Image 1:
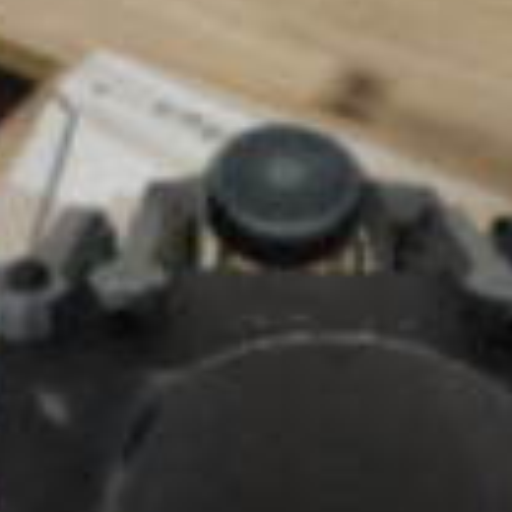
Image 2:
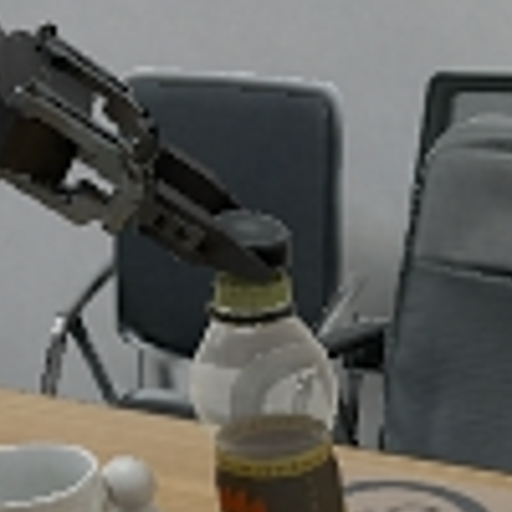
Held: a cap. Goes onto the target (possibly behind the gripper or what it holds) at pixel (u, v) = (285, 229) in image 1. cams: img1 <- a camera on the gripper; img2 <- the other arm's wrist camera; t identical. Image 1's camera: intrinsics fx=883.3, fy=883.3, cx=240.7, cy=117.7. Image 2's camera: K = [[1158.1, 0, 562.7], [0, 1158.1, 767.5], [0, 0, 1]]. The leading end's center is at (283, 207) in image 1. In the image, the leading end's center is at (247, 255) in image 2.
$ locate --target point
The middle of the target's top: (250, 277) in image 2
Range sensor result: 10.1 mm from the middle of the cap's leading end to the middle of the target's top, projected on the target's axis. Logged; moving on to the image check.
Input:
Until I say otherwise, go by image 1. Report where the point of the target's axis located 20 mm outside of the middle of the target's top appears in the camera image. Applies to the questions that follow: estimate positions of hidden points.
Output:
(278, 185)

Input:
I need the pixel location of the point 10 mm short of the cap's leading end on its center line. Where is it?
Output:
(284, 181)

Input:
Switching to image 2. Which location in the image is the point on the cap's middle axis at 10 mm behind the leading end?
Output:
(246, 233)

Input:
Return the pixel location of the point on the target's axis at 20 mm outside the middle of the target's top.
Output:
(244, 232)

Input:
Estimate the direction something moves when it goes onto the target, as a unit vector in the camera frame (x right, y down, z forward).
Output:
[-0.01, 0.77, 0.63]

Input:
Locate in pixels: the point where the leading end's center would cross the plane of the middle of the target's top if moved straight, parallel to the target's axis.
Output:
(251, 277)

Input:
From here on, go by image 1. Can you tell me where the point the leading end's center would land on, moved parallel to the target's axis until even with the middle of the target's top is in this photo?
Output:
(287, 229)
